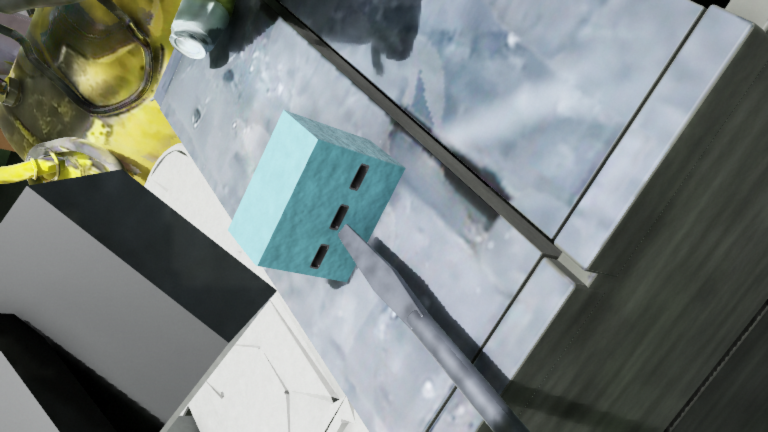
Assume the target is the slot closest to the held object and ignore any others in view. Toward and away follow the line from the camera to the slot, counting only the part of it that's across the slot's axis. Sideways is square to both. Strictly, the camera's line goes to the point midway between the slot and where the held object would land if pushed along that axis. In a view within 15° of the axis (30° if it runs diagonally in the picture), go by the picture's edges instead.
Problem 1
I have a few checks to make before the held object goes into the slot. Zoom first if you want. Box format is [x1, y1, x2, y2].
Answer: [290, 170, 390, 270]
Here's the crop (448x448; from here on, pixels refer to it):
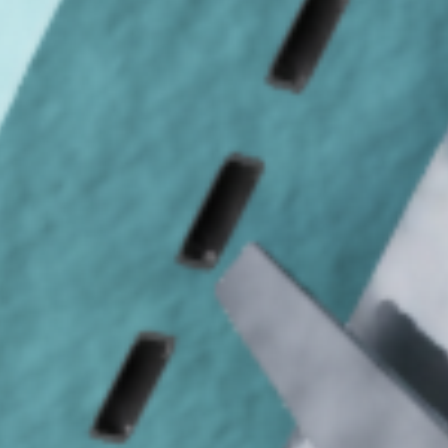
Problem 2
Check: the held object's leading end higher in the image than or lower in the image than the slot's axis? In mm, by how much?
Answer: Lower, 2.1 mm
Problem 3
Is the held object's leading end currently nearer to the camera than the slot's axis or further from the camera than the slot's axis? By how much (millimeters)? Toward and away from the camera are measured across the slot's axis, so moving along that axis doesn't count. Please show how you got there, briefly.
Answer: Leading end at (234, 266), slot at (220, 212)
Gap along the axis ≈ 2.9 mm
Pushed straight in, it lands at (215, 247)
Its miss has a component of 21.4 px further from the camera
Scale that way ≈ 9.95 px/mm
Offset = 21.4 / 9.95 = 2.2 mm
So: Further, 2.2 mm
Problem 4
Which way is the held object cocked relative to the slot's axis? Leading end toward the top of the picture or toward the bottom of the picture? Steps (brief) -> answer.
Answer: Leading end at (234, 266)
10 mm back along its center line: (295, 339)
If it were straight, that would be at (301, 332)
The difference has a component of 8.7 px toward the bottom of the picture
At about 13.89 px/mm, that's 8.7 / 13.89 = 0.6 mm
Its tail end leans asin(0.6 / 10) = 3° that way, so its leading end points toward the top of the picture
So: Up
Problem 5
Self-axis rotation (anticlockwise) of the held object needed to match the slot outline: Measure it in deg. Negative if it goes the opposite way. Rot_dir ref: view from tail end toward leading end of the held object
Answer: 13
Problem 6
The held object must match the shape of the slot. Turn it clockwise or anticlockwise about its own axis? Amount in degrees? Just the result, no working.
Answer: Anticlockwise, 13 degrees
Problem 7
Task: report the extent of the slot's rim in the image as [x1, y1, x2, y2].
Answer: [178, 159, 262, 264]
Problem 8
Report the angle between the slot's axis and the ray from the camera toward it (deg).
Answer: 42 degrees
